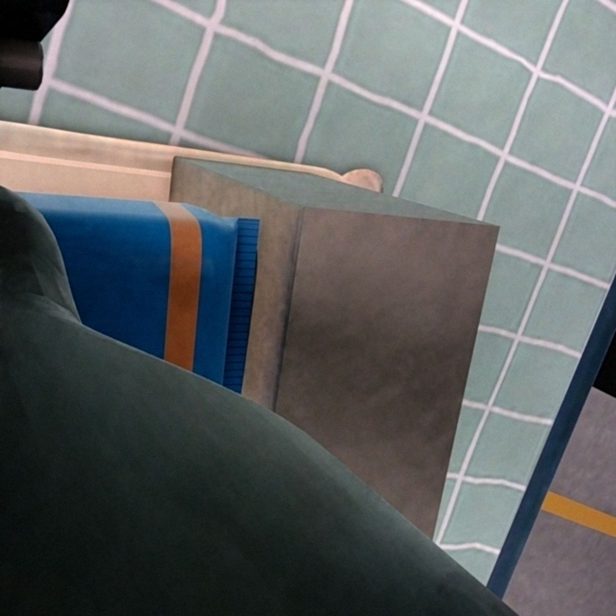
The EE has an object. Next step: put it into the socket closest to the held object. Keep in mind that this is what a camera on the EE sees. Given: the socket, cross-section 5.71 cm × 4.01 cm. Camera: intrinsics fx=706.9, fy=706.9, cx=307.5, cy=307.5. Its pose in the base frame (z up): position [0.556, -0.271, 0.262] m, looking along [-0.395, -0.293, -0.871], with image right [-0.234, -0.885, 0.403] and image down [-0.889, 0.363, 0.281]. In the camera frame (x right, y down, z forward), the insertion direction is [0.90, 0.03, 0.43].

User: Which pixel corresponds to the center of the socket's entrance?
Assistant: (224, 324)
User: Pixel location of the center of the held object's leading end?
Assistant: (248, 323)
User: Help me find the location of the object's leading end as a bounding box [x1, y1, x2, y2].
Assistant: [238, 227, 259, 413]
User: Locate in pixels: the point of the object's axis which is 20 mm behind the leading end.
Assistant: (165, 322)
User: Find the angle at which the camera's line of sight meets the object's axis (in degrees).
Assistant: 73
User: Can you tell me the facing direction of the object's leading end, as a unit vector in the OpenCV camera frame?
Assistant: [0.93, 0.02, 0.37]
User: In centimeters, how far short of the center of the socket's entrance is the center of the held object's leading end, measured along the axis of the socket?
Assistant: 0.43 cm
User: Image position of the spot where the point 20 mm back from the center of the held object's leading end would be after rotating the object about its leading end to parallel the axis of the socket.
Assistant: (166, 321)
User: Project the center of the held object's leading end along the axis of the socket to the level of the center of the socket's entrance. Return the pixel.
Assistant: (264, 323)
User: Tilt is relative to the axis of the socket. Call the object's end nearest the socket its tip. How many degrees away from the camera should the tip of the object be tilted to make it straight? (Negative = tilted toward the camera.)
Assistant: 3°
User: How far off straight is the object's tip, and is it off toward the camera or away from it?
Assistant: 3°, toward the camera
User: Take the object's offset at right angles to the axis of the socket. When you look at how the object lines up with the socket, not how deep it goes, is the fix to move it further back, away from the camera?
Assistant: Yes
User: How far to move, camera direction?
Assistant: 30.8 mm away from the camera.
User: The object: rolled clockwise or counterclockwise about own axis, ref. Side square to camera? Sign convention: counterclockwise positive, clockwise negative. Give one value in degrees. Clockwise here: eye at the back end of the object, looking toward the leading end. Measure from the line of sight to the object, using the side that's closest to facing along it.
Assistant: -18
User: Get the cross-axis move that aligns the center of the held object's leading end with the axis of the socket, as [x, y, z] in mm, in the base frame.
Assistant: [-8.5, 3.8, -29.4]
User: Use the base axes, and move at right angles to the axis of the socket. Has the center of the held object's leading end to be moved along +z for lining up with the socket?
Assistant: No
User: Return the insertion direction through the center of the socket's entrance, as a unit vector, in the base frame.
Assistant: [-0.41, -0.91, 0.00]
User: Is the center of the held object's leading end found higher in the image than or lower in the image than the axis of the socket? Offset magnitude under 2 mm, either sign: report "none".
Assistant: none
